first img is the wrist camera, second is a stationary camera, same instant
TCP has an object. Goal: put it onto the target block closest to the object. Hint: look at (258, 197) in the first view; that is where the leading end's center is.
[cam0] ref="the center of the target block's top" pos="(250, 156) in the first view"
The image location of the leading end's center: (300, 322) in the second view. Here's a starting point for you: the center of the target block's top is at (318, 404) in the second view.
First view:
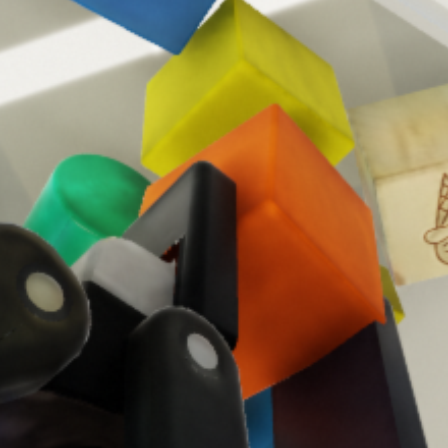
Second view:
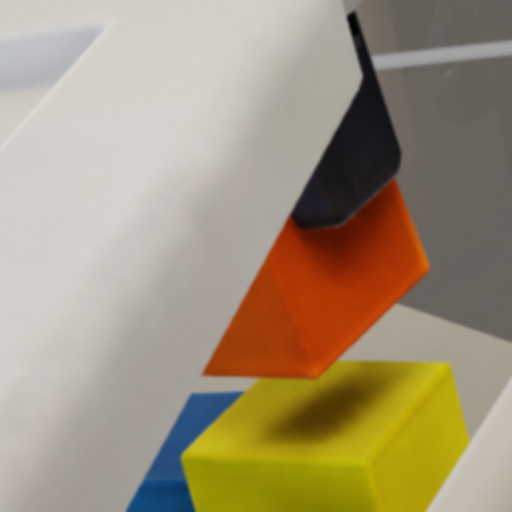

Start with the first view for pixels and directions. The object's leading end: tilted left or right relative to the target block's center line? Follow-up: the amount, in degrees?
8° right
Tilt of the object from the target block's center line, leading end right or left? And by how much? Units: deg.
8° right
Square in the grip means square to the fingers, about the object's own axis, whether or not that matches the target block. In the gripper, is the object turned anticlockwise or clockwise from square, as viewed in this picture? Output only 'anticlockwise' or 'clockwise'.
clockwise
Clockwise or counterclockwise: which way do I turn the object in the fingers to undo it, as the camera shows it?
counterclockwise
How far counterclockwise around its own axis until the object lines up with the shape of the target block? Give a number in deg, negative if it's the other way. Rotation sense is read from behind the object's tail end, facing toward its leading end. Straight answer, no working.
10
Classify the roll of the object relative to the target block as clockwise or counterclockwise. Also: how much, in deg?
10° clockwise
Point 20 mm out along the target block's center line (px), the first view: (261, 223)
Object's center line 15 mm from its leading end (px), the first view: (256, 254)
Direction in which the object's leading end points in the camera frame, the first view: [0.07, -0.44, 0.89]
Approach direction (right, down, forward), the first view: [-0.06, -0.44, 0.90]
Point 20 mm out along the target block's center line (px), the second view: (288, 279)
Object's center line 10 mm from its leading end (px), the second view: (277, 262)
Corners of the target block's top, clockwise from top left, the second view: (176, 451), (274, 356), (455, 359), (366, 458)
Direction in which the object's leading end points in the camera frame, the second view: [0.31, 0.88, 0.36]
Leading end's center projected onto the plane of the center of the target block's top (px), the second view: (319, 403)
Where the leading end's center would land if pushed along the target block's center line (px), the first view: (251, 156)
